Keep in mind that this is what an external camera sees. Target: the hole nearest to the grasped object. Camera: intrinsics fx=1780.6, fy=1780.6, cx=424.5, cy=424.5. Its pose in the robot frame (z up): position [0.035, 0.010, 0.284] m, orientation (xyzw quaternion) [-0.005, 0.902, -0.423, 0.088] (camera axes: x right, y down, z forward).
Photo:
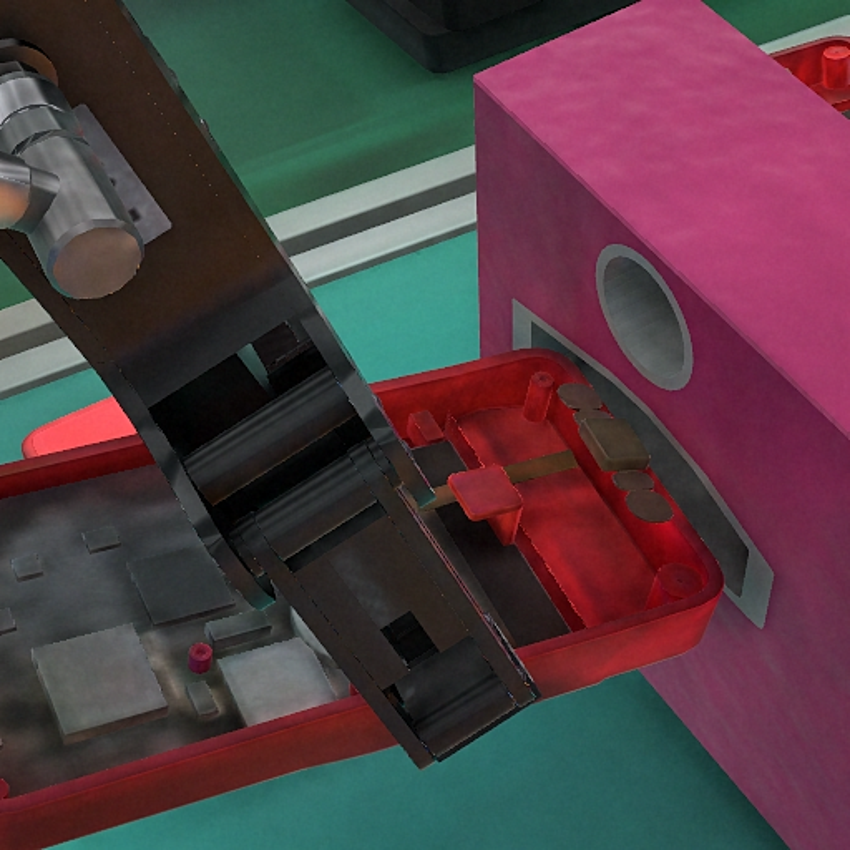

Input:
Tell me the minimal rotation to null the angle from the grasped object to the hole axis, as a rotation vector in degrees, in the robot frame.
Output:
[-8, 11, 5]
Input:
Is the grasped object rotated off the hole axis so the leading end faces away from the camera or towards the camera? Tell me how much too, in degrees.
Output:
6 deg away
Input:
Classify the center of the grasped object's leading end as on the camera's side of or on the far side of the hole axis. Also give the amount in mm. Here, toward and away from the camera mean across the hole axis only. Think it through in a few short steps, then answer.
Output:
Leading end at (639, 476), hole at (633, 443)
Gap along the axis ≈ 6.3 mm
Pushed straight in, it lands at (668, 460)
Its miss has a component of 23.2 px towards the camera
Scale that way ≈ 2.41 px/mm
Offset = 23.2 / 2.41 = 9.6 mm
Answer: 9.6 mm to the camera's side
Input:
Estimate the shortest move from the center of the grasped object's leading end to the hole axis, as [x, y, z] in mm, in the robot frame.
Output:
[6.3, -8.6, -3.1]
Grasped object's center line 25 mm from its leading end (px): (510, 509)
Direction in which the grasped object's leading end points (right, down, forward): [0.90, -0.21, 0.39]
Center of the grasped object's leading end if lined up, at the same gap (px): (604, 459)
